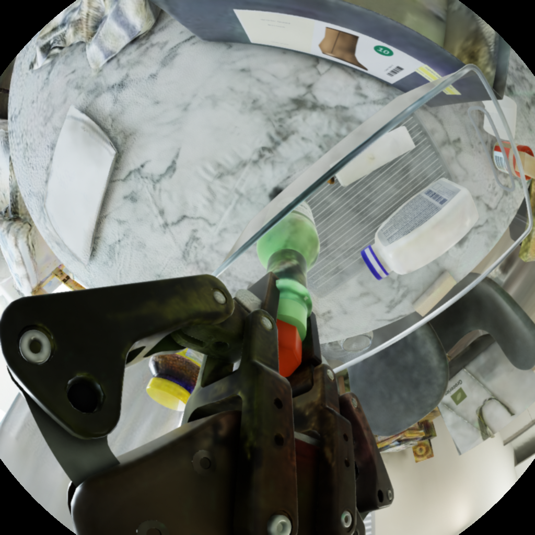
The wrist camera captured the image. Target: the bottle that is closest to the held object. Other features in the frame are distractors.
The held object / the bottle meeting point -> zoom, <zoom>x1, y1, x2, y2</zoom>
<zoom>220, 270, 330, 380</zoom>
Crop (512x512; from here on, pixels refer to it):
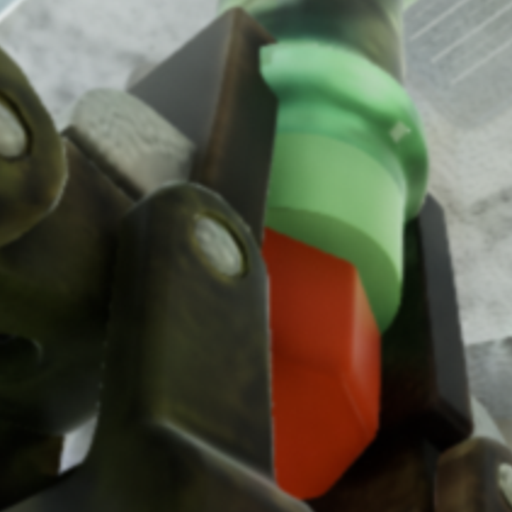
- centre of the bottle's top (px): [285, 294]
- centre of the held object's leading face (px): [252, 327]
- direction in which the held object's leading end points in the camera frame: [0.11, -0.43, 0.89]
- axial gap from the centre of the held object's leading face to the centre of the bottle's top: 1.5 mm
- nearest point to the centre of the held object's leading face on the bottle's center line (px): [284, 306]
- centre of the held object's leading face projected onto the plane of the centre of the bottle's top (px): [253, 315]
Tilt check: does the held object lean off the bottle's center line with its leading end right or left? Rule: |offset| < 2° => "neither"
neither
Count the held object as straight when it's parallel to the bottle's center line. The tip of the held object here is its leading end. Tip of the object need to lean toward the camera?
Yes
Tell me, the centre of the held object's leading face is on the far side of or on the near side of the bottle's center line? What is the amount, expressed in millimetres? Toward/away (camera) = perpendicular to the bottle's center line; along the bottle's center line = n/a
far side, 3.4 mm
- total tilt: 4°
